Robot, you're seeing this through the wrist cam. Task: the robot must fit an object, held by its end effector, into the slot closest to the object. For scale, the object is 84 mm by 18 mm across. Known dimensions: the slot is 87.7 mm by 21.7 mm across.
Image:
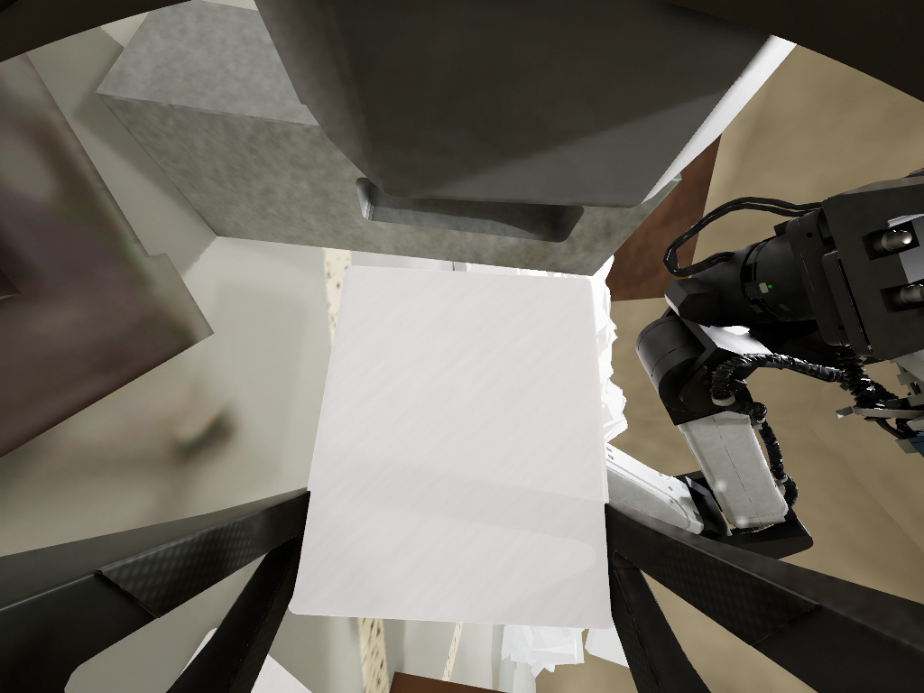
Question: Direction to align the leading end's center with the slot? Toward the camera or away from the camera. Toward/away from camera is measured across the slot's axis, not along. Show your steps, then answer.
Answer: Leading end at [468, 281], slot at [471, 213]
Gap along the axis ≈ 33.2 mm
Pushed straight in, it lands at [470, 209]
Its miss has a component of 4.0 px toward the camera
Scale that way ≈ 1.87 px/mm
Offset = 4.0 / 1.87 = 2.1 mm
Final answer: away

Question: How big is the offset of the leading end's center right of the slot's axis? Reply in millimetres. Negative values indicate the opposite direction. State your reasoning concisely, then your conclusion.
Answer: Leading end at [468, 281], slot at [471, 213]
Gap along the axis ≈ 33.2 mm
Pushed straight in, it lands at [470, 209]
Its miss has a component of 0.3 px left
Scale that way ≈ 2.51 px/mm
Offset = 0.3 / 2.51 = 0.1 mm
Final answer: -0.1

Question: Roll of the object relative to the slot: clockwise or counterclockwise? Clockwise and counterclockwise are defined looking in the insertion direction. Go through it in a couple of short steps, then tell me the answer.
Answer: Across its leading end, its midline runs from [353, 275] to [583, 287]
Matched to the slot, that would run from [349, 268] to [578, 293]
So it's rolled about 6° counterclockwise
Final answer: counterclockwise

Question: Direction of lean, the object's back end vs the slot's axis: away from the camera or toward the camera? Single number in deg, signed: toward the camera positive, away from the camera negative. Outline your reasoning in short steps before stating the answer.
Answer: If it were straight, the object would be seen about 58° from end-on
It's seen about 62° from end-on
Its back end leans 62 - 58 = 4° away from the camera, so its leading end points toward the camera
Final answer: -4

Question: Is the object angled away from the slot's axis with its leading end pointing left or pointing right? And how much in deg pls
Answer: right, 1°

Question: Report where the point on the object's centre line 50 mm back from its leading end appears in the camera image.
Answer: [461, 424]

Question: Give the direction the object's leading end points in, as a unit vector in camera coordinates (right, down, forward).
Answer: [0.05, -0.96, 0.29]

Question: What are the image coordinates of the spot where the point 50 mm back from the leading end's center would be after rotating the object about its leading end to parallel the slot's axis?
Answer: [464, 423]
